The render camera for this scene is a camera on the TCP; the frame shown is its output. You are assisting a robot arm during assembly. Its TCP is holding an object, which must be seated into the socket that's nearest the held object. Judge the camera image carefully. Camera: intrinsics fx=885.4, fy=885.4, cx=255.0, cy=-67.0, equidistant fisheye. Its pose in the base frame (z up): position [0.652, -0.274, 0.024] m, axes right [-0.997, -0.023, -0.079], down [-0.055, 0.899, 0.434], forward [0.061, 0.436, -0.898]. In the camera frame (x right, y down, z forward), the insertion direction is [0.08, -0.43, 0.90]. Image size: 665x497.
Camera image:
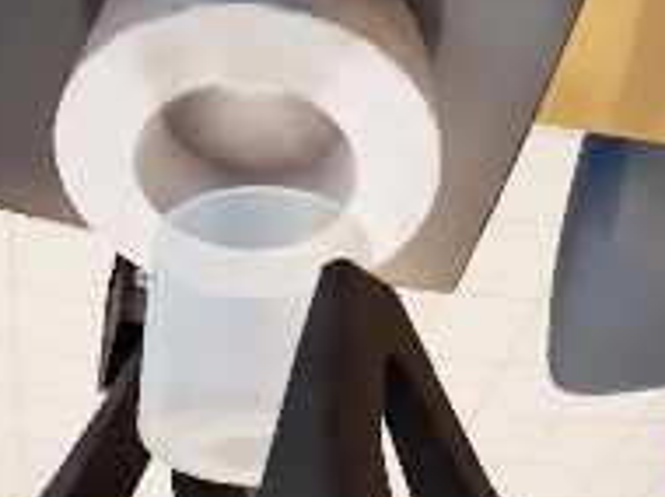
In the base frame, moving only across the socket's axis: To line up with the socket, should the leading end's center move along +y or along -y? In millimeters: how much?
-y, 3.9 mm
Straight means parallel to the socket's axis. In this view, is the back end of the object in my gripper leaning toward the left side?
No
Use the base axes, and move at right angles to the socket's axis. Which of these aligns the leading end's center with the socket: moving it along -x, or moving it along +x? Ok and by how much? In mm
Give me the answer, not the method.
+x, 4.2 mm
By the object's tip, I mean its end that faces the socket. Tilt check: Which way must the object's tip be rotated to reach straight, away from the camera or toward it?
The tip must be rotated 9.6° away from the camera.
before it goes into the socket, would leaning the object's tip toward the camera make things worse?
yes
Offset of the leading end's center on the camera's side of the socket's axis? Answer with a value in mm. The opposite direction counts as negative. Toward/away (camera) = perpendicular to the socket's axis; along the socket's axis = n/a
-3.7
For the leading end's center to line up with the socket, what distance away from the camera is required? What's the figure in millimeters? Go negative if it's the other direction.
-3.7
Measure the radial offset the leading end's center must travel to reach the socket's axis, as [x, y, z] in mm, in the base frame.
[4.2, -3.9, 0.0]
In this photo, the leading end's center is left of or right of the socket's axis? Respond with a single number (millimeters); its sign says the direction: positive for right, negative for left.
4.4
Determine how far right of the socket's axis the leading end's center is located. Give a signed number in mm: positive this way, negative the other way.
4.4
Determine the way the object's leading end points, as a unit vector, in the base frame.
[0.06, -0.17, -0.98]
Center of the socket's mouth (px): (244, 173)
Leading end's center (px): (262, 251)
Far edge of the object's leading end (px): (253, 305)
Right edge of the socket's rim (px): (357, 185)
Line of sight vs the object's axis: 56.2°
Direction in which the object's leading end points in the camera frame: [0.03, -0.58, 0.81]
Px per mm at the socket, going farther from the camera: 4.3
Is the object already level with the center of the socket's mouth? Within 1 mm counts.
No
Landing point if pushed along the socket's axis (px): (268, 191)
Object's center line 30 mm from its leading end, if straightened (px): (245, 404)
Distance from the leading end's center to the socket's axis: 5.7 mm
